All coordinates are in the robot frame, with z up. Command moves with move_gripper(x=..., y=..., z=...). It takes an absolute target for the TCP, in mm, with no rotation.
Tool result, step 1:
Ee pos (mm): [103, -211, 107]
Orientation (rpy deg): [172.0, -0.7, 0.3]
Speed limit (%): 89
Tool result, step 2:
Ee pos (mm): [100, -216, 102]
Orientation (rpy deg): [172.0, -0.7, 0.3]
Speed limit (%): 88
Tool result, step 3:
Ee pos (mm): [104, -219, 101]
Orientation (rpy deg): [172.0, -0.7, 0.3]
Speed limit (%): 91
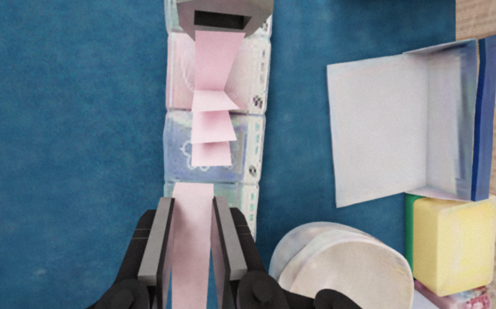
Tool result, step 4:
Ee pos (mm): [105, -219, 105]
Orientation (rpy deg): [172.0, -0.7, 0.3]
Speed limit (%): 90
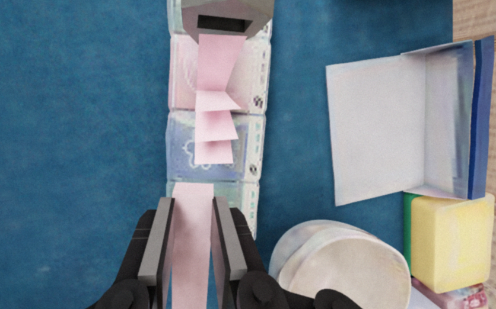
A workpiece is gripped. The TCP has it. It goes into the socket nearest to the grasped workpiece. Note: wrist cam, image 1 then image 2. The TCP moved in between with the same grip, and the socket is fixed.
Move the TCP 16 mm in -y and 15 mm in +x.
move_gripper(x=120, y=-235, z=105)
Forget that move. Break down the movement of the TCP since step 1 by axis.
[2, -8, -2]
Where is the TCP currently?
[105, -219, 105]
